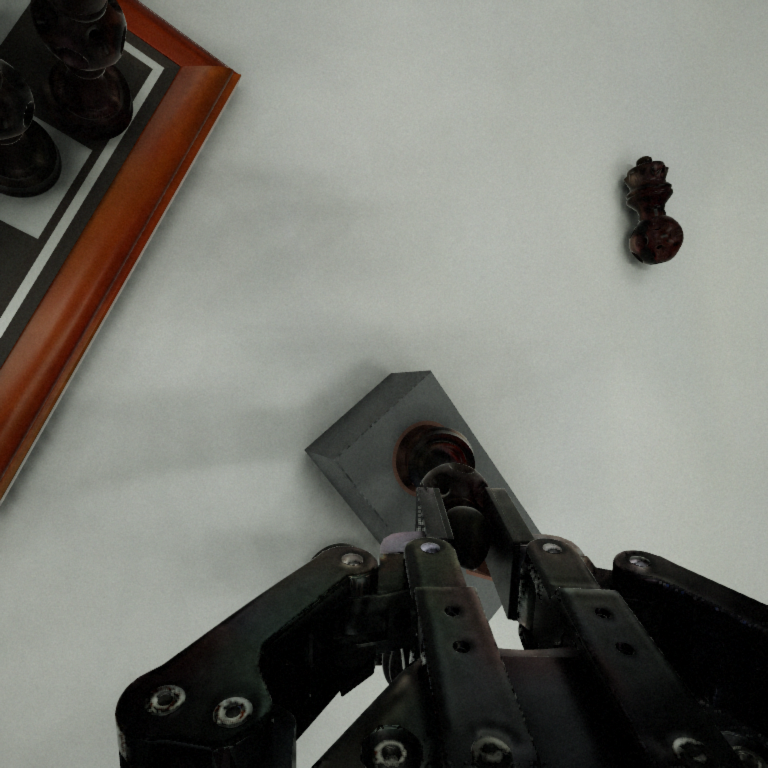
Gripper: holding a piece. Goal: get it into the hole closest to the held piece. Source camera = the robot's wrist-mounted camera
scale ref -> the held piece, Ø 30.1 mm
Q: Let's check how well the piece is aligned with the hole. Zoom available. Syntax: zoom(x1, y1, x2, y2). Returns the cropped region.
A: zoom(330, 250, 760, 680)
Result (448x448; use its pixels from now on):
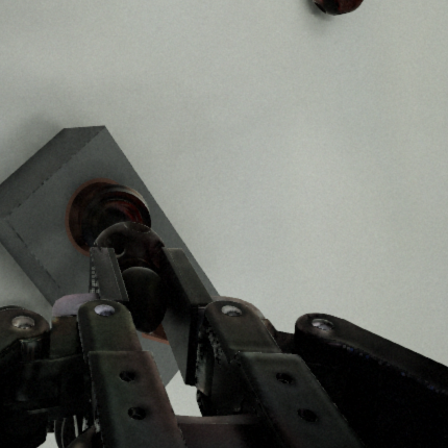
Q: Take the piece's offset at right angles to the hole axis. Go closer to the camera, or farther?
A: Closer.
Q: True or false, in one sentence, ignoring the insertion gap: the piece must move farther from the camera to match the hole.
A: False, it must not move farther from the camera.
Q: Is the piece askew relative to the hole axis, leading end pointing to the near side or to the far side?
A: Far side
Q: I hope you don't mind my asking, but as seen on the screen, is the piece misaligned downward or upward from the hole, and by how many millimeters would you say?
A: Upward, 1 mm
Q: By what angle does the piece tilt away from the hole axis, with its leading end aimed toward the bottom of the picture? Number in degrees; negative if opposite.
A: -16
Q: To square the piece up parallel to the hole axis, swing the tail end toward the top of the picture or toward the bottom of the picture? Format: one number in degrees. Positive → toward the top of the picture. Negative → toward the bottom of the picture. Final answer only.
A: 16
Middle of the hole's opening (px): (100, 217)
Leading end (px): (113, 218)
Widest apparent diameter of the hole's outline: 72 px
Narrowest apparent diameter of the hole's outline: 61 px
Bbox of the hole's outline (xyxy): [68, 181, 130, 253]
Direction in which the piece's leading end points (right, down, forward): [-0.02, -0.17, 0.99]
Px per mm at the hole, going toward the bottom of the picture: 2.3
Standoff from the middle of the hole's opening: 7 mm
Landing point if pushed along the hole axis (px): (104, 216)
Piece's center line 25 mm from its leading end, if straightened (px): (149, 225)
